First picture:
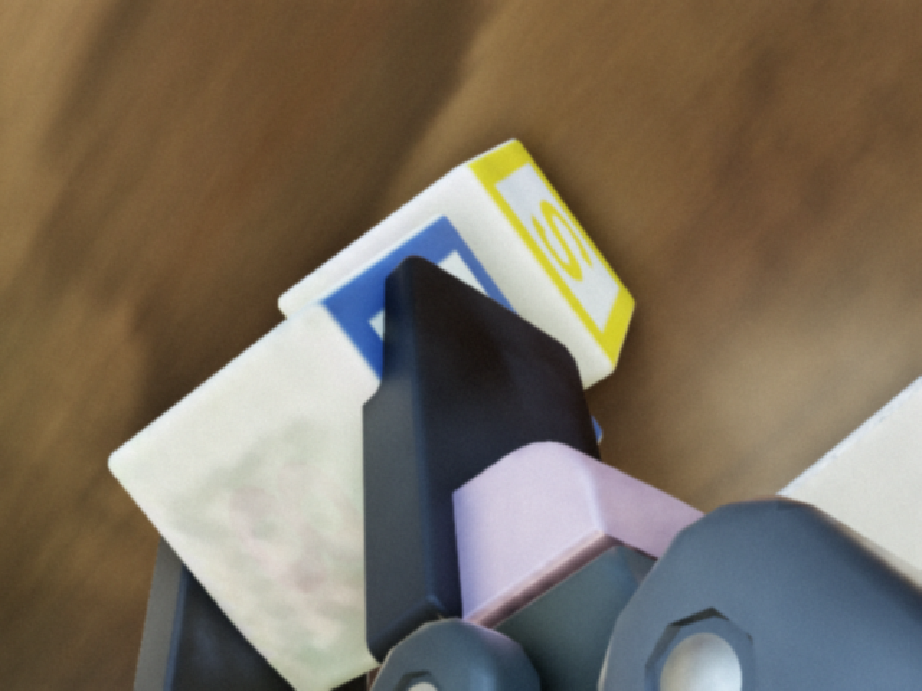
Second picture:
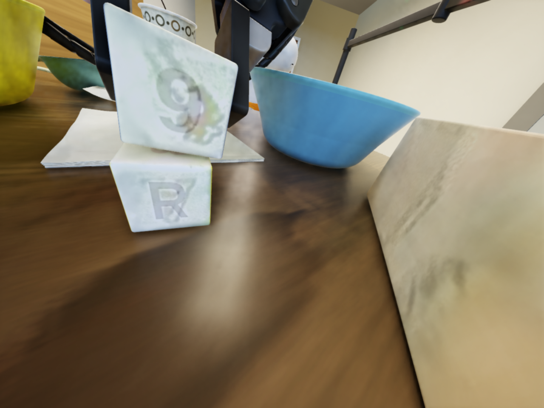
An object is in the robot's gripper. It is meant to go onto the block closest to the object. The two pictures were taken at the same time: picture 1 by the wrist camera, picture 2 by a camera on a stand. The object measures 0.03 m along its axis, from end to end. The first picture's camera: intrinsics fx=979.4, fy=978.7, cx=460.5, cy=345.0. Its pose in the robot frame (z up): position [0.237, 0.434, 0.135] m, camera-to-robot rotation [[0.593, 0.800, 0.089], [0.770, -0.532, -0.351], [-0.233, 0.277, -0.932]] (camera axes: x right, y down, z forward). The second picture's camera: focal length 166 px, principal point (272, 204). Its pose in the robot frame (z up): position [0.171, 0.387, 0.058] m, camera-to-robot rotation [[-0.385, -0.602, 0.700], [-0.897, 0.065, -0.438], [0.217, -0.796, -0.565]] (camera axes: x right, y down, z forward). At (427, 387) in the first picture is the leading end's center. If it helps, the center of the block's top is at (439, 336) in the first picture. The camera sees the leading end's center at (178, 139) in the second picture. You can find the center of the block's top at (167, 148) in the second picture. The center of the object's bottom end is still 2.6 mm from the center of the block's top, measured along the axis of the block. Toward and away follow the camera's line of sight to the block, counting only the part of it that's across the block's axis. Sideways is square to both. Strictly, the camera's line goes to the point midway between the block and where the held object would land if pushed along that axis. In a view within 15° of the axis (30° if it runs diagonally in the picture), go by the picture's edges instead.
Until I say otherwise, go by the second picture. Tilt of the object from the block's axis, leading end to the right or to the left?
Left

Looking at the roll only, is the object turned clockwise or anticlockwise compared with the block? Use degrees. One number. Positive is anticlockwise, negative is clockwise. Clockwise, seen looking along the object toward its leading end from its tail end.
-1

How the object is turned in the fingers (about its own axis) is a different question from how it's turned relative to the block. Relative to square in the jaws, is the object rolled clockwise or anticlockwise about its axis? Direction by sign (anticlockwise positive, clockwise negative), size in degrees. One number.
-8

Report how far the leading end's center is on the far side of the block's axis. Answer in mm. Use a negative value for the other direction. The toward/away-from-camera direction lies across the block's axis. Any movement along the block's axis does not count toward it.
3.6

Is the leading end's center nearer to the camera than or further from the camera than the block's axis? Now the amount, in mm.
3.6 mm further

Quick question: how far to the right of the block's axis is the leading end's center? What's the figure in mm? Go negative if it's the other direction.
4.2
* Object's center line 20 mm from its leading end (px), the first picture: (354, 469)
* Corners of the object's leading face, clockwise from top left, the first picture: (261, 345), (445, 207), (609, 434), (411, 542)
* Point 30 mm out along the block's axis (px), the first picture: (350, 429)
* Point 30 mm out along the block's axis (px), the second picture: (153, 45)
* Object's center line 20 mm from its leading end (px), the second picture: (181, 82)
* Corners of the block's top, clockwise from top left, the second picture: (128, 132), (204, 140), (212, 166), (105, 163)
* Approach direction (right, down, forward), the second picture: [-0.22, 0.80, 0.56]
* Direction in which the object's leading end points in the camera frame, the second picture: [-0.32, 0.81, 0.49]
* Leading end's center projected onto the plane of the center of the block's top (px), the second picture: (179, 146)
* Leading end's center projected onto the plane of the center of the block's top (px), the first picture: (433, 380)
